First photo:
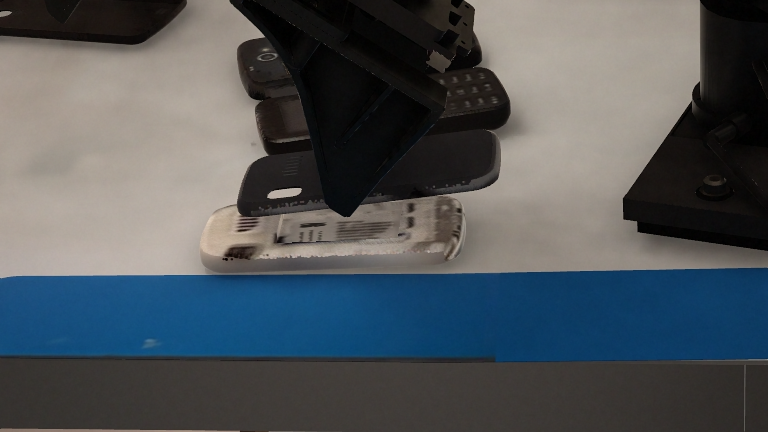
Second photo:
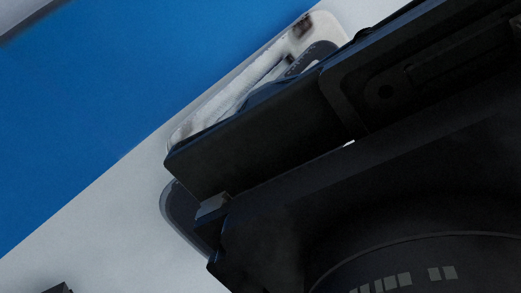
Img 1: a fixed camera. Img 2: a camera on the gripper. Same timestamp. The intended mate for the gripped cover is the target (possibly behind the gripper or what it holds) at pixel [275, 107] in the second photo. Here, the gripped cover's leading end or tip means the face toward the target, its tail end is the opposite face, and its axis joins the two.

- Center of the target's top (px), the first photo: (332, 222)
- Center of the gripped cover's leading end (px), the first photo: (370, 177)
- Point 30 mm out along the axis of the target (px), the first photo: (325, 164)
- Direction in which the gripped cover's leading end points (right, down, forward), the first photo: [0.17, 0.87, 0.46]
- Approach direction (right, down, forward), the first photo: [0.09, 0.88, 0.47]
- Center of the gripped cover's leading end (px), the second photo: (275, 149)
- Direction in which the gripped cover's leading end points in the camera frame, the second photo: [-0.46, -0.13, 0.88]
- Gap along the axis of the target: 18 mm
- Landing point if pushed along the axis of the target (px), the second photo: (261, 143)
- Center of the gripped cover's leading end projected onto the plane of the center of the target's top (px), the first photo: (373, 211)

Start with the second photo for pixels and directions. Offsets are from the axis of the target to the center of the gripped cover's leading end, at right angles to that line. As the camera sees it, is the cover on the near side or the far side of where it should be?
the near side

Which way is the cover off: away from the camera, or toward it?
toward

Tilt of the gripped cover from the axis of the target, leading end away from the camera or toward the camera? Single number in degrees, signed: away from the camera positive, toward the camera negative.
-3

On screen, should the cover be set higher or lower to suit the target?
higher

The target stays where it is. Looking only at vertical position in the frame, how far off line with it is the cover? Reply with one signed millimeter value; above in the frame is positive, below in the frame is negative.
-21 mm

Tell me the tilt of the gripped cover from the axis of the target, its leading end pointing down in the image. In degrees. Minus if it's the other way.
4
